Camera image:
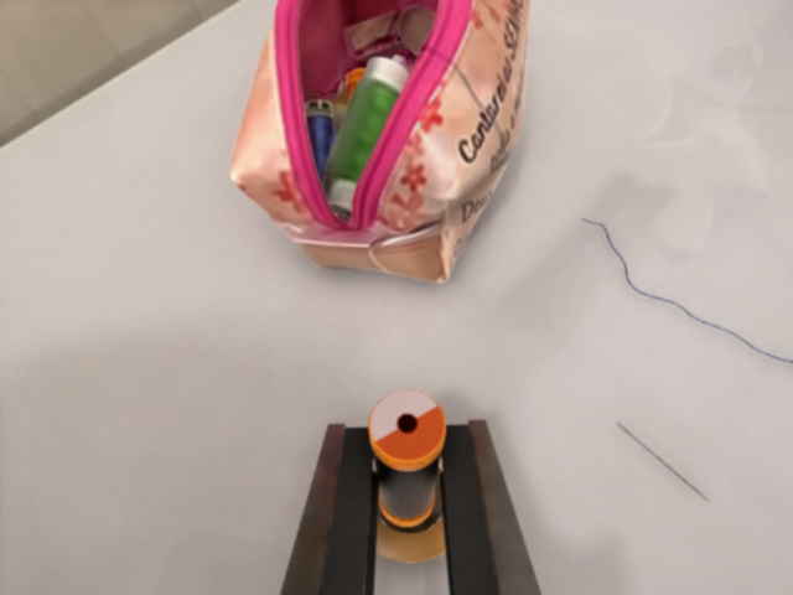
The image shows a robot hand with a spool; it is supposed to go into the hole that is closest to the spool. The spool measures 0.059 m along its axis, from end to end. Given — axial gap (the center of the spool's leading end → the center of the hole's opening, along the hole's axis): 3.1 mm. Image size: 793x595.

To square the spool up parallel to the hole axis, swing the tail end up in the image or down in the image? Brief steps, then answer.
Bottom at (406, 497)
50 mm back along its center line: (407, 437)
If it were straight, that would be at (406, 485)
The difference has a component of 48.2 px up in the image
At about 4.47 px/mm, that's 48.2 / 4.47 = 10.8 mm
Its tail end leans asin(10.8 / 50) = 12° that way, so its bottom points down in the image
=> down

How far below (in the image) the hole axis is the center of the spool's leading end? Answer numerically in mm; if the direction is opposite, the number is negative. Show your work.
Bottom at (406, 497), hole at (408, 485)
Gap along the axis ≈ 3.1 mm
Pushed straight in, it lands at (406, 498)
Its miss has a component of 13.1 px down in the image
Scale that way ≈ 3.29 px/mm
Offset = 13.1 / 3.29 = 4.0 mm
=> 4.0

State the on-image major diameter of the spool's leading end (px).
57

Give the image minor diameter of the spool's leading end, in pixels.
55

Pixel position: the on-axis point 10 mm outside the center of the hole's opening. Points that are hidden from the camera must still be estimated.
(408, 482)

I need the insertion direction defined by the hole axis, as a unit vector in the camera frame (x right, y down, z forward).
[0.02, 0.42, 0.91]
